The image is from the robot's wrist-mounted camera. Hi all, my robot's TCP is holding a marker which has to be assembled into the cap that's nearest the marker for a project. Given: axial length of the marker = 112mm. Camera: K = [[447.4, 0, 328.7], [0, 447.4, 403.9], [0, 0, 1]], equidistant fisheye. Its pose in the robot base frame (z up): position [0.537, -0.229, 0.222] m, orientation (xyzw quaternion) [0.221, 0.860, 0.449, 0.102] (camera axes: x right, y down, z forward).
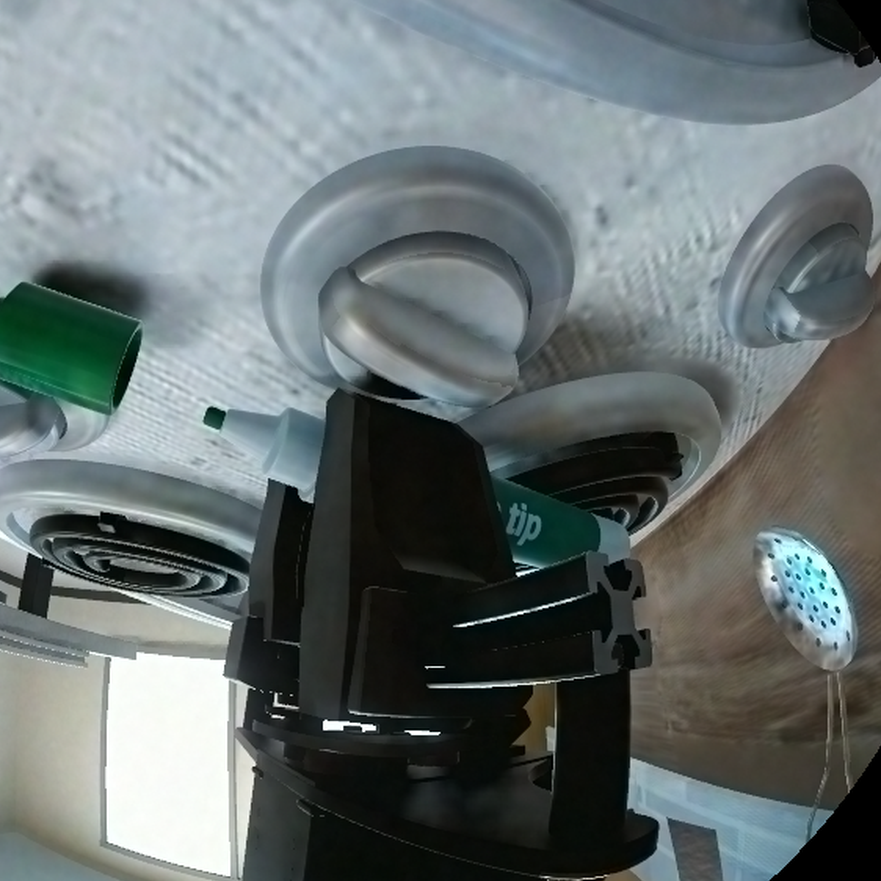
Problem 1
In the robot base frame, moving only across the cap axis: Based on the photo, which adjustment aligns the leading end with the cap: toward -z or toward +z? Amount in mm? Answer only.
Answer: 1.0 mm -z
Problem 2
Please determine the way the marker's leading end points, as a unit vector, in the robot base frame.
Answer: [0.59, -0.79, -0.17]
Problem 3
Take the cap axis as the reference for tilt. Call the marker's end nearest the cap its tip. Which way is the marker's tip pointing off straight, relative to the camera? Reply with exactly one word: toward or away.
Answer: away
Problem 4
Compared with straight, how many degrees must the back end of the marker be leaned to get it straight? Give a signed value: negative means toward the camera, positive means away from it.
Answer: +2°
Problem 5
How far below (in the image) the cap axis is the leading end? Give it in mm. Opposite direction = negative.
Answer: 3.3
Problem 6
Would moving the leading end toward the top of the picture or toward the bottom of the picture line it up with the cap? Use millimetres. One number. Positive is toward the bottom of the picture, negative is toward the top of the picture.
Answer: -3.3
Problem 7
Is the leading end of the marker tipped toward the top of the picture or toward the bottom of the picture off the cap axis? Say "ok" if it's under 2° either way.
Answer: up
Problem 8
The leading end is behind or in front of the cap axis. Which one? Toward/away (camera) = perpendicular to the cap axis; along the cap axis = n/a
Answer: behind
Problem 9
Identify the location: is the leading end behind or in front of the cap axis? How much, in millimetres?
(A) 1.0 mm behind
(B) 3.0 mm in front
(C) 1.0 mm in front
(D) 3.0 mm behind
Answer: D
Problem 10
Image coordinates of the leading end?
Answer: (204, 414)
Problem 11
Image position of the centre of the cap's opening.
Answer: (127, 368)
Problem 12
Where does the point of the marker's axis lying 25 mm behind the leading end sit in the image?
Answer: (331, 461)
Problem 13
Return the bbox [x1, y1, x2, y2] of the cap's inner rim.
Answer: [113, 329, 141, 407]
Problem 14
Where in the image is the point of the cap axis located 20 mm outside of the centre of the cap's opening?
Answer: (236, 404)
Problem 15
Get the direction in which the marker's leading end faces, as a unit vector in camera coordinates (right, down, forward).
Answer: [-0.90, -0.36, -0.25]
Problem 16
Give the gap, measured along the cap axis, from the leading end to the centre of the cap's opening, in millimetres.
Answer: 15.4
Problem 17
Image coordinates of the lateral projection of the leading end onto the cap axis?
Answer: (211, 396)
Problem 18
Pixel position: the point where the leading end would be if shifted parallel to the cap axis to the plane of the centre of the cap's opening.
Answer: (123, 387)
